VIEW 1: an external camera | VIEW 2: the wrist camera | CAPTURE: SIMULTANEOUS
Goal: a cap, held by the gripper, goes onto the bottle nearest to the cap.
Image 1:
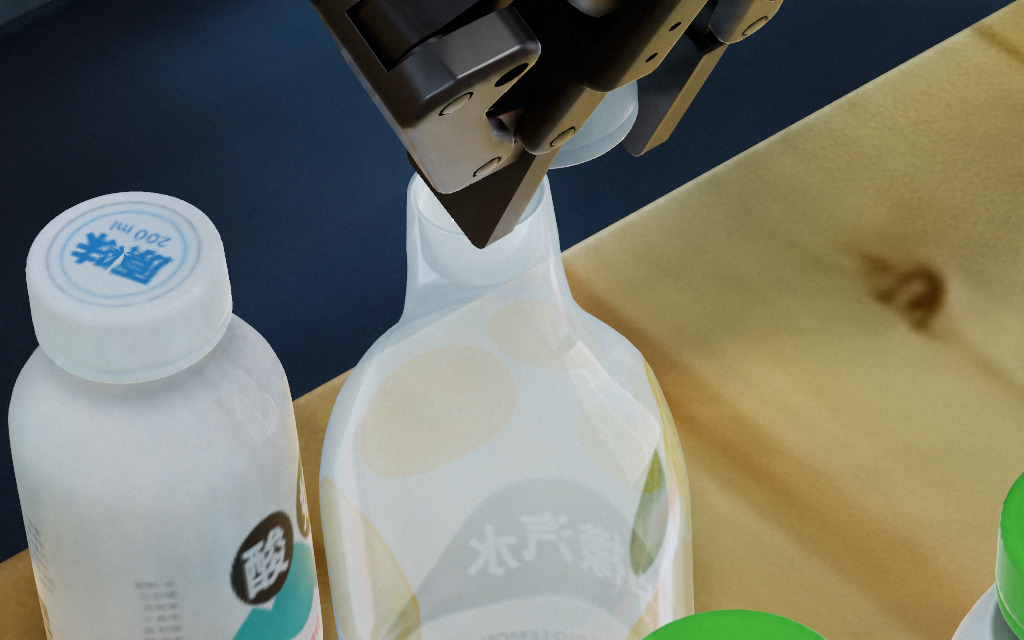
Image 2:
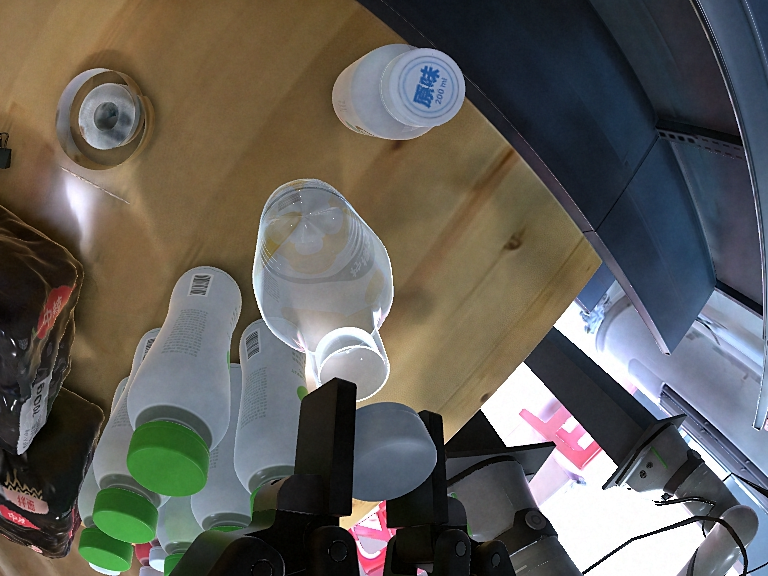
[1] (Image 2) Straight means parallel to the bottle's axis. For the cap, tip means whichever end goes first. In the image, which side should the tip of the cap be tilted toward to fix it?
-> Right
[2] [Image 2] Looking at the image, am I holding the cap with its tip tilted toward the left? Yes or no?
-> Yes
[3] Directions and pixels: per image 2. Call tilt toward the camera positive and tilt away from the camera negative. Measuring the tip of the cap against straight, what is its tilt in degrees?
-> -2°
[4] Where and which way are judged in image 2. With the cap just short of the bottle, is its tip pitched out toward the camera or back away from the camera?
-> Back away from the camera
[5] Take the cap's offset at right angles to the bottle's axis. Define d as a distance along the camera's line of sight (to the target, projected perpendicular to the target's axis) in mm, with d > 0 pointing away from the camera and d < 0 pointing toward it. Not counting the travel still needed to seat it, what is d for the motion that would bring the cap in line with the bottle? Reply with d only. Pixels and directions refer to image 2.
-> -13
